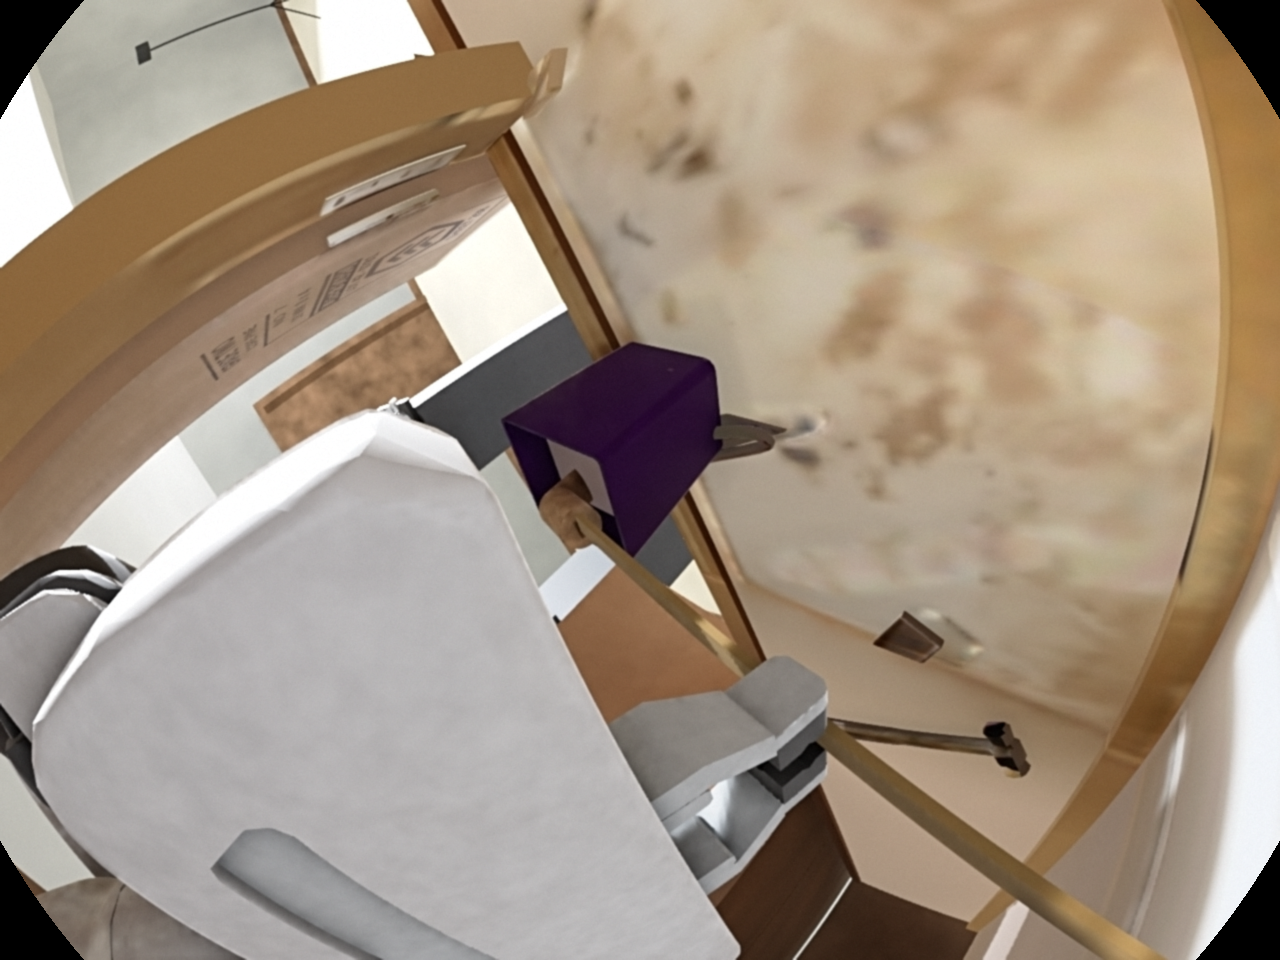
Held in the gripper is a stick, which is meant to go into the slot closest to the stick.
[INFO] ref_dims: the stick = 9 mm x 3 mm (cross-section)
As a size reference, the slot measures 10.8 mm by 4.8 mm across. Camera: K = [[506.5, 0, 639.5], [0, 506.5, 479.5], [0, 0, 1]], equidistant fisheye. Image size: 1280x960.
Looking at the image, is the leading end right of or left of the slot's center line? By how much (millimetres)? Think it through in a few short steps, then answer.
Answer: Leading end at [580, 522], slot at [581, 528]
Gap along the axis ≈ 12.0 mm
Pushed straight in, it lands at [571, 514]
Its miss has a component of 9.0 px left
Scale that way ≈ 1.92 px/mm
Offset = 9.0 / 1.92 = 4.7 mm
=> 4.7 mm left
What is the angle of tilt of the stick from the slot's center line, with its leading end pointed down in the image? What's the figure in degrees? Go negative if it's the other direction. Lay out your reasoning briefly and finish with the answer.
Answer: Leading end at [580, 522]
50 mm back along its center line: [628, 565]
If it were straight, that would be at [628, 563]
The difference has a component of 1.9 px down in the image
At about 2.33 px/mm, that's 1.9 / 2.33 = 0.8 mm
Its rear end leans asin(0.8 / 50) = 1° that way, so its leading end points up in the image
=> -1
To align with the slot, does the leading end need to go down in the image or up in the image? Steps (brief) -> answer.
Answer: Leading end at [580, 522], slot at [581, 528]
Gap along the axis ≈ 12.0 mm
Pushed straight in, it lands at [571, 514]
Its miss has a component of 15.4 px up in the image
Scale that way ≈ 1.9 px/mm
Offset = 15.4 / 1.9 = 8.1 mm
=> Down
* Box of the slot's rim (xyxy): [572, 517, 590, 538]
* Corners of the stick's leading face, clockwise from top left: [574, 515], [580, 512], [586, 528], [581, 531]
